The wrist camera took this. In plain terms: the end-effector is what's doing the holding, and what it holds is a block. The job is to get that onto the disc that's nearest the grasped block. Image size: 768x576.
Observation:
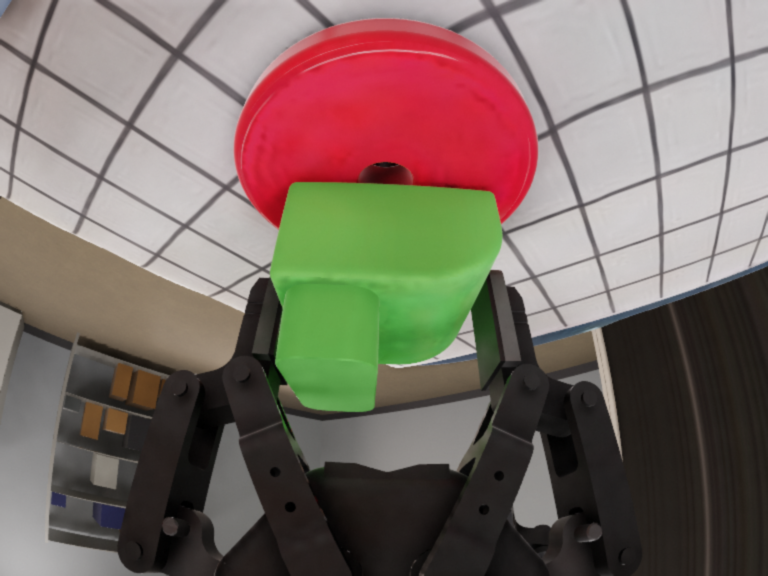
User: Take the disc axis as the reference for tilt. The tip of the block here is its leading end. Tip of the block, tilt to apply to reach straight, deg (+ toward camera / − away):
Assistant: 2°
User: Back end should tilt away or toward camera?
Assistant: away
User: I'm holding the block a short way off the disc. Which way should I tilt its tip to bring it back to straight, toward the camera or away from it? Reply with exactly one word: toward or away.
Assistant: toward
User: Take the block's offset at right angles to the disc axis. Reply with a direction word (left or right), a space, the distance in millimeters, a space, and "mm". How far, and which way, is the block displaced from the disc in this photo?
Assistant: right 1 mm
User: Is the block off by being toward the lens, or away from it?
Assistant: Away from the lens, 30 mm.
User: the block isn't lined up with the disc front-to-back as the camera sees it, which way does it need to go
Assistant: forward, toward the camera
